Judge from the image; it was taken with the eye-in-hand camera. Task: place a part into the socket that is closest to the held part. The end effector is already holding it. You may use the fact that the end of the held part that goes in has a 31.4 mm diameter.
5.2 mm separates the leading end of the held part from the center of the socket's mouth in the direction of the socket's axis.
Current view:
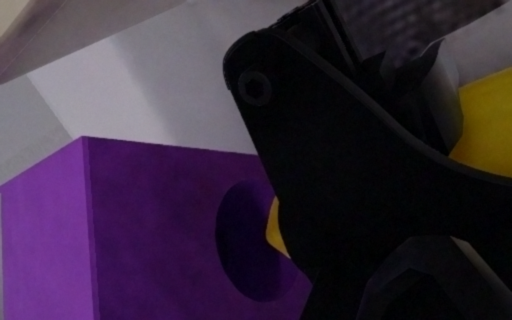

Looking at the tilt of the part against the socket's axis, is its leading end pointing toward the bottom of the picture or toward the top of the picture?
Down

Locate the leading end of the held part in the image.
(267, 238)

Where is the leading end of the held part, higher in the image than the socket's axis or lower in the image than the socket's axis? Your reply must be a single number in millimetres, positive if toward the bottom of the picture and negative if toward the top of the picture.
0

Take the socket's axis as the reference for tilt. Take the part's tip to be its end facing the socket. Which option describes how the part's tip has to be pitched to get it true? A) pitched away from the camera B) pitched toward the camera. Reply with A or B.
A

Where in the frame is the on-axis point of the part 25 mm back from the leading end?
(353, 204)

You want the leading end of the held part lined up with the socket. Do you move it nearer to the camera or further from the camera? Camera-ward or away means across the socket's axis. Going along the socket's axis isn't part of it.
Further

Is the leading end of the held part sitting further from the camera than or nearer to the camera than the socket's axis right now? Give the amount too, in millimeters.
4 mm nearer

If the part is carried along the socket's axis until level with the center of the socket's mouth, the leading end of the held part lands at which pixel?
(253, 241)

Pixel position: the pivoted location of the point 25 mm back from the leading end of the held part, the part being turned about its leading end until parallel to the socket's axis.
(344, 222)

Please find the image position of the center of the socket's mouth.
(261, 238)
